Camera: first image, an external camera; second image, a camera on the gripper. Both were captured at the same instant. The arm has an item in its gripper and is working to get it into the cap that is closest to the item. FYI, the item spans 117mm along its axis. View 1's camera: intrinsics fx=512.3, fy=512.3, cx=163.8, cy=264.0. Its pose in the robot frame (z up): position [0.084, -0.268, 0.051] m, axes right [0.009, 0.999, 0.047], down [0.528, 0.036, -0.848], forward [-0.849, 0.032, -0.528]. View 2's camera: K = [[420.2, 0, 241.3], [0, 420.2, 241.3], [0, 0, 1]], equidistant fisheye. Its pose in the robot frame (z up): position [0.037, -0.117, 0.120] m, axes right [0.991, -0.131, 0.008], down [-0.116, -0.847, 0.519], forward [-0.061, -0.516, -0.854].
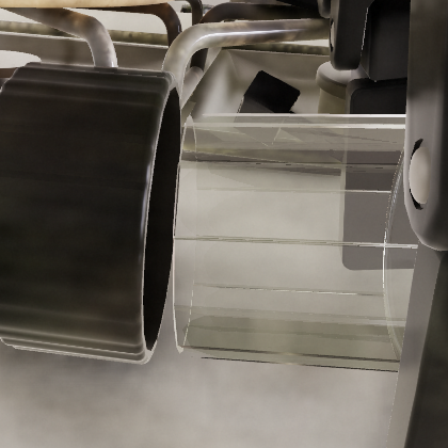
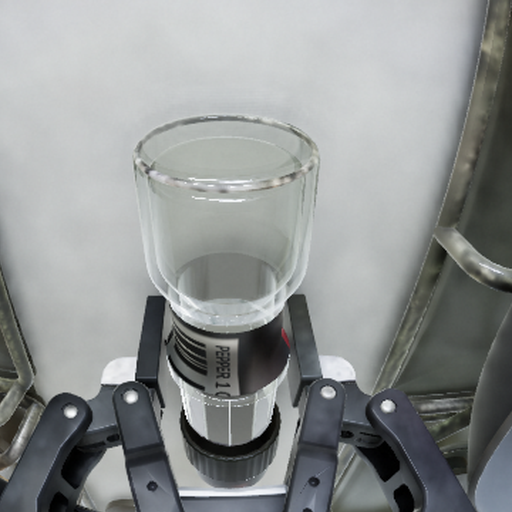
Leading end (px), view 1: (186, 236)
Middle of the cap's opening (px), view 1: (164, 221)
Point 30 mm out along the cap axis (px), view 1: (365, 241)
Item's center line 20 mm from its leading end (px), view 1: (318, 241)
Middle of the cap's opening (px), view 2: (230, 417)
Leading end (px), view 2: (229, 408)
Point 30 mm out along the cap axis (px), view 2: (229, 372)
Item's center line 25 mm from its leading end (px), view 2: (228, 374)
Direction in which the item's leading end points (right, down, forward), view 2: [-0.02, 0.81, 0.58]
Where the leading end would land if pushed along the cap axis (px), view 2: (229, 413)
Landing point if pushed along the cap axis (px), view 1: (164, 233)
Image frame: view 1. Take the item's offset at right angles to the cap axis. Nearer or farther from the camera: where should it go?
nearer
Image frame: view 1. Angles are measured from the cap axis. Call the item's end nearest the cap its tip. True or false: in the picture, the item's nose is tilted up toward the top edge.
False
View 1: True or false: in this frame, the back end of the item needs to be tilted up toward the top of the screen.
False
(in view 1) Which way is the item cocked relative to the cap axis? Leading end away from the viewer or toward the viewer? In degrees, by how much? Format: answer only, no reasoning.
2 degrees away
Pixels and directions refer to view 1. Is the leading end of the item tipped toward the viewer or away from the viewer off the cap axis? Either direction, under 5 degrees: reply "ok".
ok
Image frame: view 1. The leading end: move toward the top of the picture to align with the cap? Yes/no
Yes
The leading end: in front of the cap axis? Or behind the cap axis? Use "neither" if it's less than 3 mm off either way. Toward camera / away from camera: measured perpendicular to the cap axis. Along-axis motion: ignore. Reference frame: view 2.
neither
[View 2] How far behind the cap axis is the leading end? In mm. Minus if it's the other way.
2
